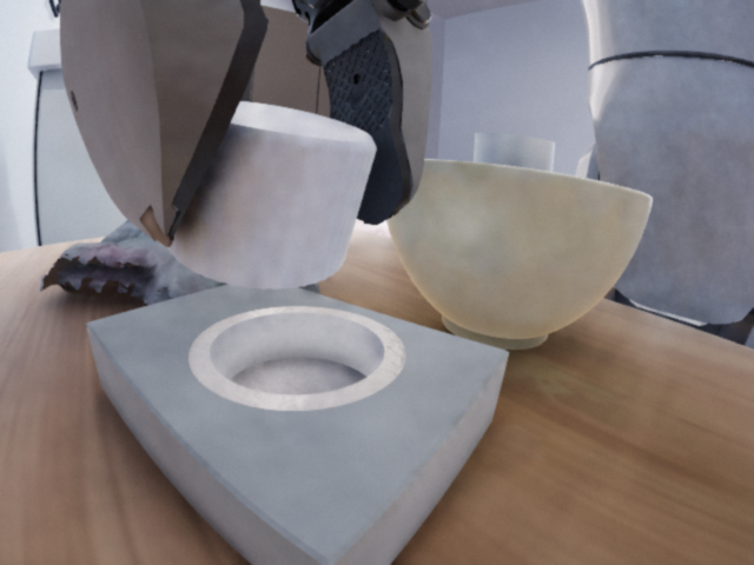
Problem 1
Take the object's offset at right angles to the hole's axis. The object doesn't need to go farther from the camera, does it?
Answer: Yes, it does.
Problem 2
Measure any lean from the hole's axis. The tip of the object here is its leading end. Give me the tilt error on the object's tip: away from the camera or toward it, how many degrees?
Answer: Away from the camera, 16°
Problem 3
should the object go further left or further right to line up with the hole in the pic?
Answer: further right
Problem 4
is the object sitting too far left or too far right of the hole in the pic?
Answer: too far left
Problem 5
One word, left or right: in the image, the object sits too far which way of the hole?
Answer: left
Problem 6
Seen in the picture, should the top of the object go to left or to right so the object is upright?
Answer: left
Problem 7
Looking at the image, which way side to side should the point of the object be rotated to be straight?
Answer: Right
